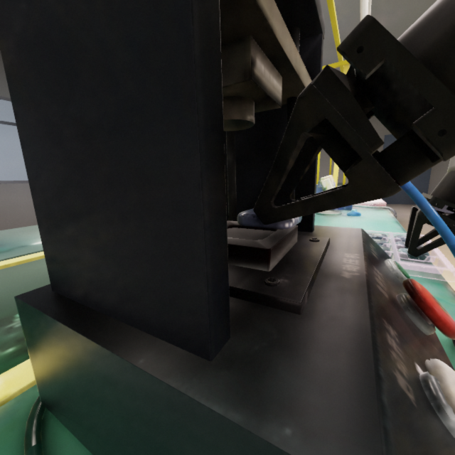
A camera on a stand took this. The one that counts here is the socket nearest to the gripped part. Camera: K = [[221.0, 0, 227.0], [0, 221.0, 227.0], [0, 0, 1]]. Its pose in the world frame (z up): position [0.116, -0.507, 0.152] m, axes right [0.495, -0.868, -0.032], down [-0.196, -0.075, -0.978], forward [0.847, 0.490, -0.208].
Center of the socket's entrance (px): (243,230)
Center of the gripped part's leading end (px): (269,223)
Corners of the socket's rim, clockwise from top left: (202,234), (230,223), (280,227), (261,240)
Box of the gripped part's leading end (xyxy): [233, 217, 303, 230]
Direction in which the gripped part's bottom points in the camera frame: [0.04, 0.98, 0.21]
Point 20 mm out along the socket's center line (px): (242,207)
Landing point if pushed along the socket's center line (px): (269,233)

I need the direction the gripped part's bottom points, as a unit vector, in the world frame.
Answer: [0.01, 0.00, -1.00]

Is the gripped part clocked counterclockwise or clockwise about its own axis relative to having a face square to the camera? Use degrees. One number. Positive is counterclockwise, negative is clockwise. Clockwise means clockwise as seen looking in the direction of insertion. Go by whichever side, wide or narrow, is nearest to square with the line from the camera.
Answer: -22

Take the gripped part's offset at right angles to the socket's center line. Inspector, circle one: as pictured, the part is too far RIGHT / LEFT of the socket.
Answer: Right

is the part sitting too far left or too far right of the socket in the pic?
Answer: too far right

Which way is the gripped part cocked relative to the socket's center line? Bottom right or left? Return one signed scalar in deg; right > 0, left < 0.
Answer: 0

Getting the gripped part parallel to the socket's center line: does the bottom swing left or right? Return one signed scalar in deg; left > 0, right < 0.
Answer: 0

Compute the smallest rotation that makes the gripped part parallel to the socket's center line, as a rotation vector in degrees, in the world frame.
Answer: [0, 1, 0]

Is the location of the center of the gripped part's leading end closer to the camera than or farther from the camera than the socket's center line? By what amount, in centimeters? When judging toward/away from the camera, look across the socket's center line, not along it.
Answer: Hard to tell from this view: somewhere between 1.80 cm closer and 0.20 cm closer. I'd look again from closer, or from another side.
